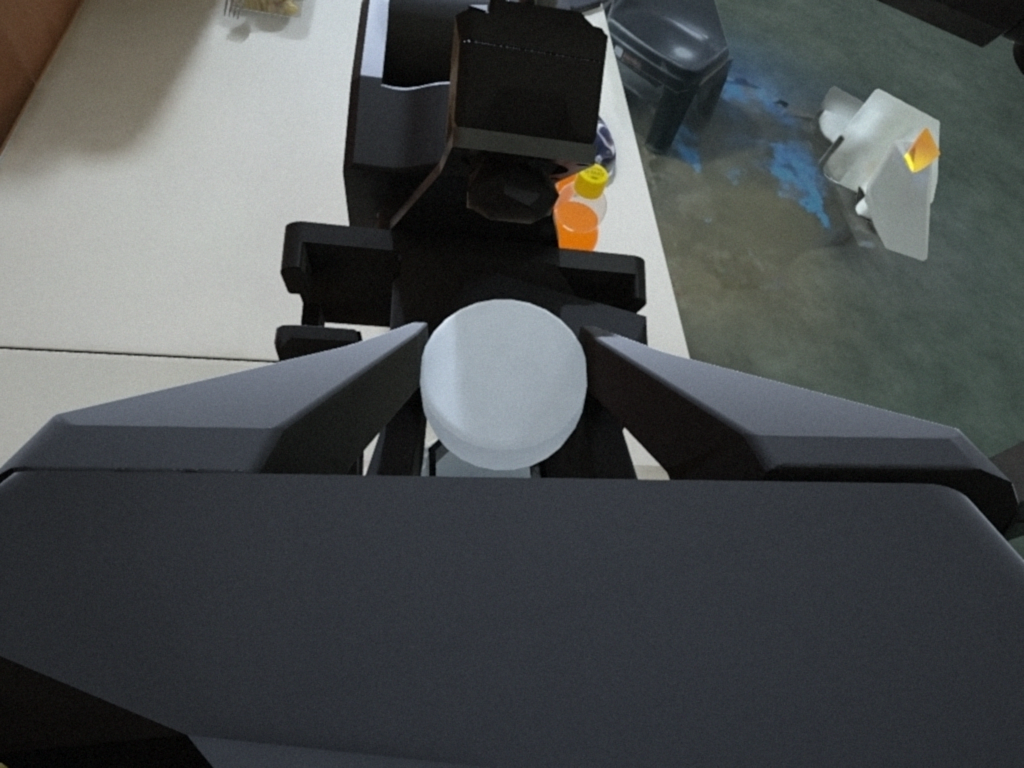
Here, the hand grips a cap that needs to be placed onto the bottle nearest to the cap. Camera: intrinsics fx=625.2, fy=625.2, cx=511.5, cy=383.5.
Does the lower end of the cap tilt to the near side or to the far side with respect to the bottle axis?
far side

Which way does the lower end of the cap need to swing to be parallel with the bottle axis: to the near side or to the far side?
near side

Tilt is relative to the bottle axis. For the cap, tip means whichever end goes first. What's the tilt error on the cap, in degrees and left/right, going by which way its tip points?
7° right

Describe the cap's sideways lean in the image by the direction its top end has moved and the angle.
Left, 7°

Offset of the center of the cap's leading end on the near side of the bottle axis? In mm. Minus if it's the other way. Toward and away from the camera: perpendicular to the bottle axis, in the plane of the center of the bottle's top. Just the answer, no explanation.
-10.8

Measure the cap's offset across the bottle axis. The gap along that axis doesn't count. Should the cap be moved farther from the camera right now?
No
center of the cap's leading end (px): (502, 396)
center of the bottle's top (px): (488, 469)
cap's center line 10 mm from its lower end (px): (504, 372)
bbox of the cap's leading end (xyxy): [425, 328, 580, 470]
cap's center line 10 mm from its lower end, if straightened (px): (512, 368)
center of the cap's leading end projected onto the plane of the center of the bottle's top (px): (493, 420)
